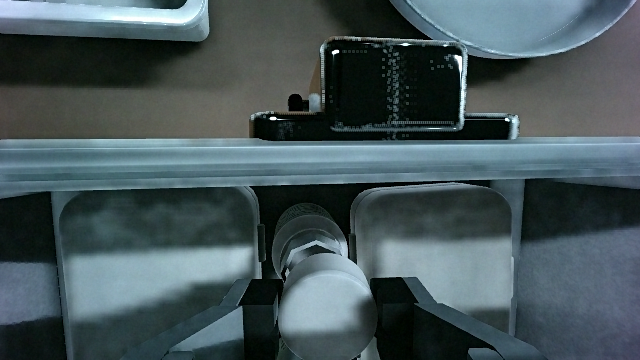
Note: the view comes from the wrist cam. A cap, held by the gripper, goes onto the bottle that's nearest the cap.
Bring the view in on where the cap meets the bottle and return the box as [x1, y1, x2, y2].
[230, 180, 410, 360]
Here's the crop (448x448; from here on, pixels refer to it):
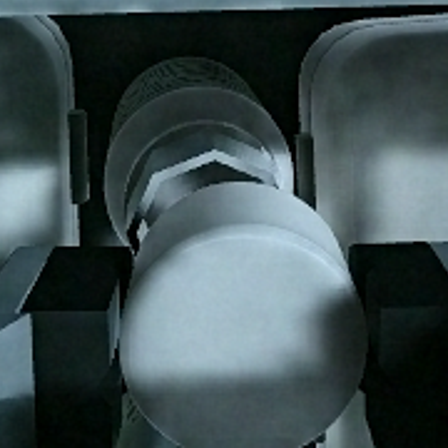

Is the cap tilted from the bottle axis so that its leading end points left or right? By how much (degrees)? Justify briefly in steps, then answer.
Leading end at [239, 283]
10 mm back along its center line: [242, 328]
If it were straight, that would be at [251, 326]
The difference has a component of 8.9 px left
At about 8.19 px/mm, that's 8.9 / 8.19 = 1.1 mm
Its back end leans asin(1.1 / 10) = 6° that way, so its leading end points right
Final answer: 6 degrees right

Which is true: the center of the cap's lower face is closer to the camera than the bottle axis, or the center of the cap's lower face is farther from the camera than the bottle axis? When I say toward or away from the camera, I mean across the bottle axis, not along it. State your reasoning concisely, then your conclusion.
Leading end at [239, 283], bottle at [211, 232]
Gap along the axis ≈ 4.7 mm
Pushed straight on, it lands at [234, 266]
Its miss has a component of 39.2 px farther from the camera
Scale that way ≈ 6.55 px/mm
Offset = 39.2 / 6.55 = 6.0 mm
Final answer: Farther

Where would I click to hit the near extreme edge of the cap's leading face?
[214, 183]

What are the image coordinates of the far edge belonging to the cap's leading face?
[263, 379]

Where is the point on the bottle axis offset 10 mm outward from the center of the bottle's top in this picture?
[219, 267]

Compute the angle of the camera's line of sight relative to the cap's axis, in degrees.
30

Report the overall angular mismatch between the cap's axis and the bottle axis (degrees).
6
